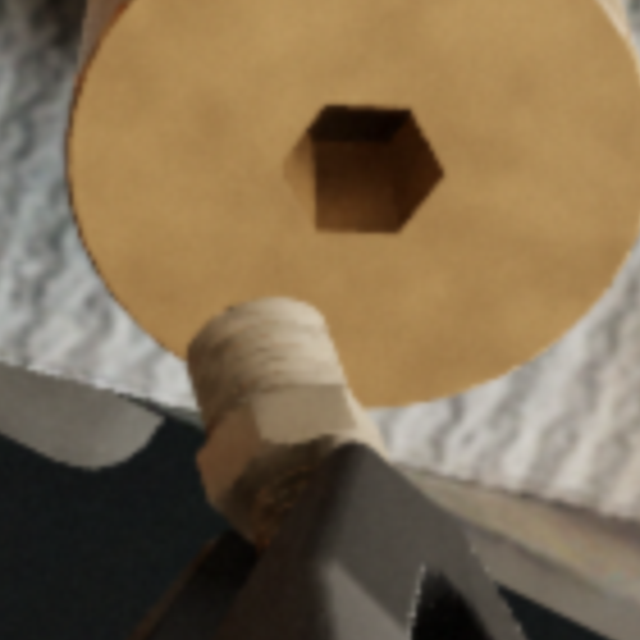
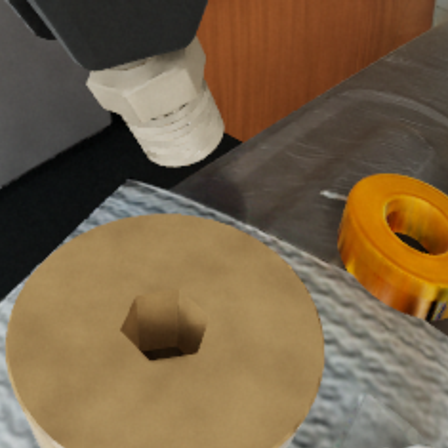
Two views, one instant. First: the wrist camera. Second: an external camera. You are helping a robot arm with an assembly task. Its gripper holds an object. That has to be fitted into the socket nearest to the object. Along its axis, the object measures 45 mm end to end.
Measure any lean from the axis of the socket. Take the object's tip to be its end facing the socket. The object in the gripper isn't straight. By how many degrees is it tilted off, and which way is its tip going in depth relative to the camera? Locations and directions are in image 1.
17°, tip toward the camera

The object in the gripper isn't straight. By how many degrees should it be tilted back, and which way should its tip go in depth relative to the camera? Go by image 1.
17°, tip away from the camera

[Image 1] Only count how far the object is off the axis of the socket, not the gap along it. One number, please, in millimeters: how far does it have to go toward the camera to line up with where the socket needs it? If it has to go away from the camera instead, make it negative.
-1.6 mm

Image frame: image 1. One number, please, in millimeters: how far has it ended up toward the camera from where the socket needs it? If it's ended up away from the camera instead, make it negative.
+1.6 mm

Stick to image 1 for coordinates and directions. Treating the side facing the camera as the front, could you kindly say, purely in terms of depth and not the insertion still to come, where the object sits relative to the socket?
In front of it

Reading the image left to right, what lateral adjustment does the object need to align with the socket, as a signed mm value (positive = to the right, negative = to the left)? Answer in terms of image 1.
+11.2 mm

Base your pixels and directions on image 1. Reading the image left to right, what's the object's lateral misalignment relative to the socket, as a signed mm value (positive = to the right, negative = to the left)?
-11.2 mm

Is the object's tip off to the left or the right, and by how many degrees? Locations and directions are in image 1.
The left, 14°

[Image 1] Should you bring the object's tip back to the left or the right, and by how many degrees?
The right, 14°
